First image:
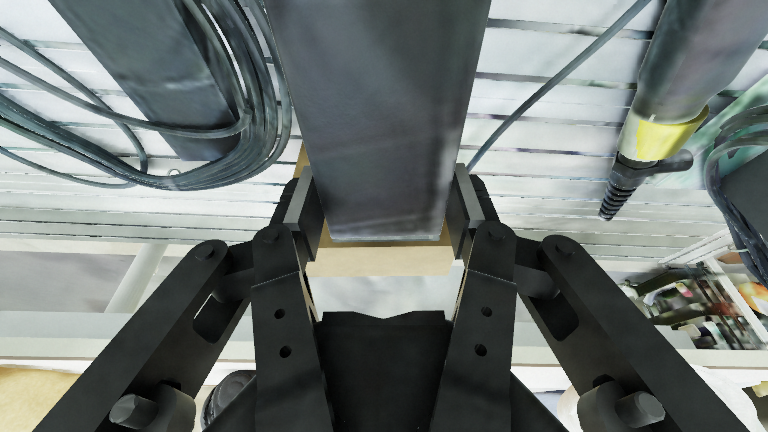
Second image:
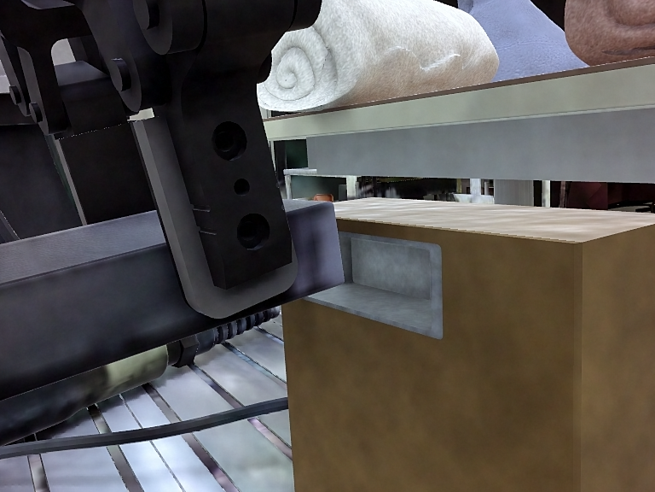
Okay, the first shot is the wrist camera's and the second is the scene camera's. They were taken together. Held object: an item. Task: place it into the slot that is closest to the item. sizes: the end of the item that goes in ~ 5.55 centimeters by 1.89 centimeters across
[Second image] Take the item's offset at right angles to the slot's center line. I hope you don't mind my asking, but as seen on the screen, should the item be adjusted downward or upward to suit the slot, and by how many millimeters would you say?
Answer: Downward, 14.6 mm

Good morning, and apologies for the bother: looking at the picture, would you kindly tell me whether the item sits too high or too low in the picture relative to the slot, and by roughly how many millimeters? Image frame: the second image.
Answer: Too high, by 14.6 mm

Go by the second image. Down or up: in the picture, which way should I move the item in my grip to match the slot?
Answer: down

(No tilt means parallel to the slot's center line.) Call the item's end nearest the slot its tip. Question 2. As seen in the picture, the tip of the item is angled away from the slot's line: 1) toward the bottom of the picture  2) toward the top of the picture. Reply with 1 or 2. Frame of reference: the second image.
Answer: 2

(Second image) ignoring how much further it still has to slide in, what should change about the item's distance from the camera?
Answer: make it farther

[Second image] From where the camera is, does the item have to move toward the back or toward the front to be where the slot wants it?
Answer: back

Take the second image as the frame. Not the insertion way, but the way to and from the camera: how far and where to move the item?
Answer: 2.2 mm farther from the camera
